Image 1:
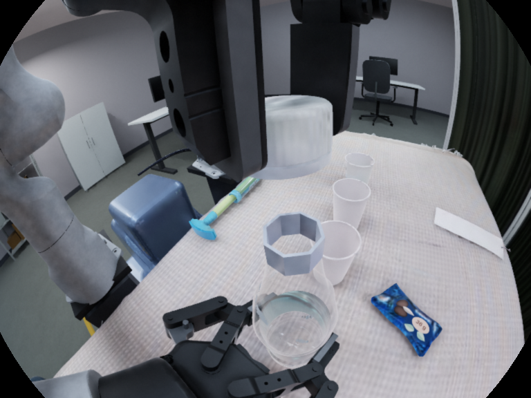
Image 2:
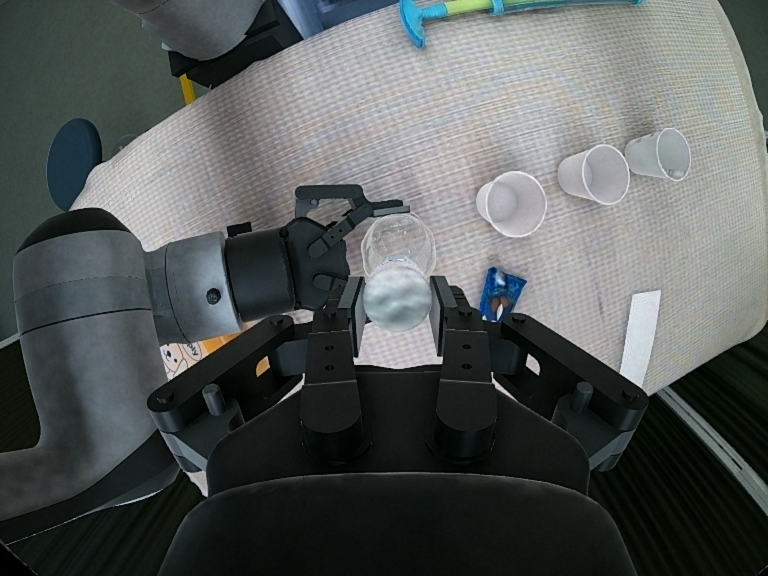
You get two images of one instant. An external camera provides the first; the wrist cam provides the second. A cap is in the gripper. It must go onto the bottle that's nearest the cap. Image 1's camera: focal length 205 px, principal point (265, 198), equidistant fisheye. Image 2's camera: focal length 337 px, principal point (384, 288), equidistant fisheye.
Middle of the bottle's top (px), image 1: (292, 232)
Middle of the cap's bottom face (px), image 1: (282, 154)
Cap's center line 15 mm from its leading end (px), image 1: (277, 108)
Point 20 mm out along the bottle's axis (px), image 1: (290, 191)
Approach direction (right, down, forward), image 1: [0.12, 0.79, 0.60]
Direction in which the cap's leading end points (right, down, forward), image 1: [0.12, 0.81, 0.58]
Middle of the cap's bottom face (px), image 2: (397, 291)
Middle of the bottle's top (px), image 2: (398, 279)
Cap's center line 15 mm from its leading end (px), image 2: (397, 299)
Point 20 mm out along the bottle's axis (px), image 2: (397, 289)
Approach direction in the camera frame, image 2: [0.05, -0.27, 0.96]
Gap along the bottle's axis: 33 mm
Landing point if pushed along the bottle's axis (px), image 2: (398, 275)
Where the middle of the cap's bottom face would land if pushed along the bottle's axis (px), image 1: (287, 228)
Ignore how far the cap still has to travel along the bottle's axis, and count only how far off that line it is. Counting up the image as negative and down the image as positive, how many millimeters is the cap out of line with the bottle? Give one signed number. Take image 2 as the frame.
-3 mm
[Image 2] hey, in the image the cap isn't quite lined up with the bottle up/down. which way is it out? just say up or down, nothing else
up
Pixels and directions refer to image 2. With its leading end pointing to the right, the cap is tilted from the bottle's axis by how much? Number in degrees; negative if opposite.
-1
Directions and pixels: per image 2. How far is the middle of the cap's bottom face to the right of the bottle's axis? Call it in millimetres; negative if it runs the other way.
0
